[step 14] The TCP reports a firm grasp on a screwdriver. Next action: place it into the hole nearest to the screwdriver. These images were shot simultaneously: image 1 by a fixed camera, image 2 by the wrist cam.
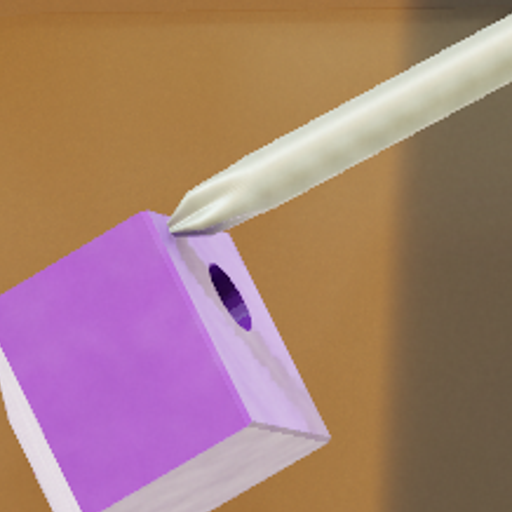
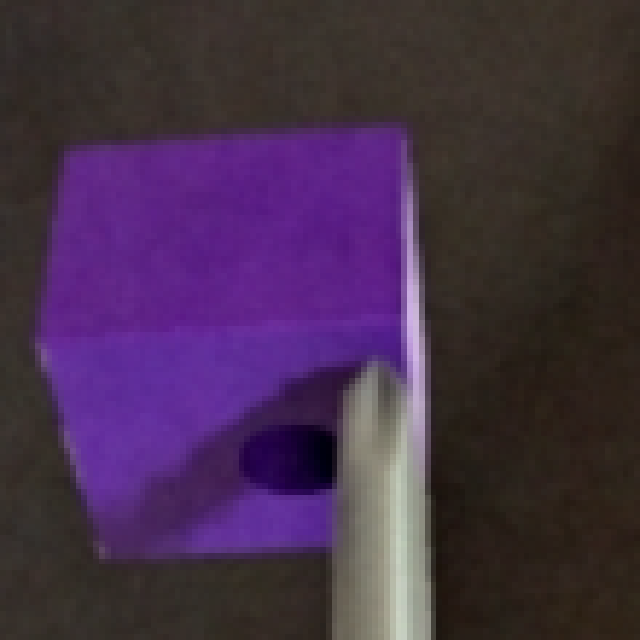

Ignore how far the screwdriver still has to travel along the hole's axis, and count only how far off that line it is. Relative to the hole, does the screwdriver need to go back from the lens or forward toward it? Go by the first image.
Back from the lens, 7.6 mm.
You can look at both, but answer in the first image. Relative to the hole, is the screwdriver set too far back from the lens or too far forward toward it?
Too far forward toward the lens, 7.6 mm.
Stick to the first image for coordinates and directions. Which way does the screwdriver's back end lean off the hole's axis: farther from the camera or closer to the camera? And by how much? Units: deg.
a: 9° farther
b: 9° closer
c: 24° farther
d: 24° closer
a
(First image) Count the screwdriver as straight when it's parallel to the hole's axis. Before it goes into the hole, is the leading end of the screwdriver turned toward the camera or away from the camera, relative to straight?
toward
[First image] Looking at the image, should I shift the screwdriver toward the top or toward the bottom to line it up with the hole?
Shift it toward the bottom of the image.
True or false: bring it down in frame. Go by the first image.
True
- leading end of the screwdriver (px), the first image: [170, 230]
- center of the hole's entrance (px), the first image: [230, 297]
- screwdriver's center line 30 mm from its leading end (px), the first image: [438, 87]
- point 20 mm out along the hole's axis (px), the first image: [398, 198]
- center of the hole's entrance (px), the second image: [293, 460]
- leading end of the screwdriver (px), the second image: [377, 364]
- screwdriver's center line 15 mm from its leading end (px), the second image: [380, 564]
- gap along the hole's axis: 0.2 mm
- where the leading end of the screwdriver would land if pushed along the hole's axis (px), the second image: [377, 361]
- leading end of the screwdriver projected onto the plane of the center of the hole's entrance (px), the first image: [168, 231]
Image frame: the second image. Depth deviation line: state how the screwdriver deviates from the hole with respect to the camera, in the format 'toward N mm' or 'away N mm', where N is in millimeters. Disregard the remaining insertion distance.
toward 10.2 mm
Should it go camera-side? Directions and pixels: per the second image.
No.
